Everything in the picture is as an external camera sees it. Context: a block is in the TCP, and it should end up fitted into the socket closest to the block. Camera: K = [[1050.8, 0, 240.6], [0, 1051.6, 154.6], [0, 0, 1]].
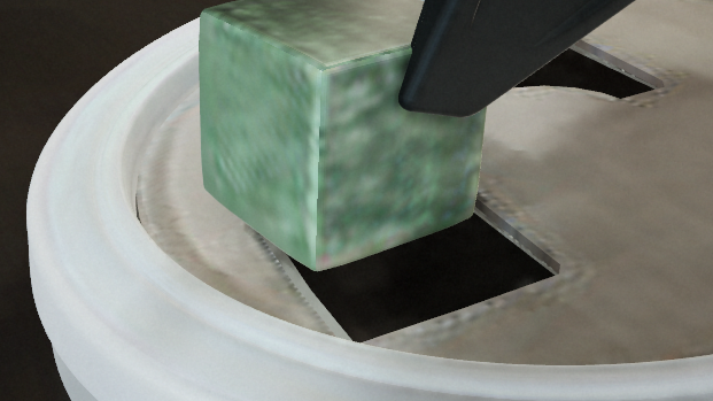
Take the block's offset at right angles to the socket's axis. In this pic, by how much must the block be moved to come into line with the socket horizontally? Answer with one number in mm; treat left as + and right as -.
-9 mm

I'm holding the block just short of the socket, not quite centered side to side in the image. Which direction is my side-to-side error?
Leftward.

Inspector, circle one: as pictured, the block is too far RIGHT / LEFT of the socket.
Left

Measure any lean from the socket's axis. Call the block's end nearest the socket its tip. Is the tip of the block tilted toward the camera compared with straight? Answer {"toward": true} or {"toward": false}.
{"toward": true}

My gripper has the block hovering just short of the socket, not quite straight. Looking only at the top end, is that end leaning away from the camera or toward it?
Away from the camera.

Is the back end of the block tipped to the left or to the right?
right

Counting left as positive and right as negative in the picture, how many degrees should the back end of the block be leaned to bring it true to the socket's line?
8°

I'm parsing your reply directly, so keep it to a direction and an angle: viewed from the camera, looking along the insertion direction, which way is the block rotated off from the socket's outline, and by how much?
counterclockwise 13°

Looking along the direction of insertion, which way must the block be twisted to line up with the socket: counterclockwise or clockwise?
clockwise

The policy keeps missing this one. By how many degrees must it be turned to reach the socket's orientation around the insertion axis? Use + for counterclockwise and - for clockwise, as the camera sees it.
-13°
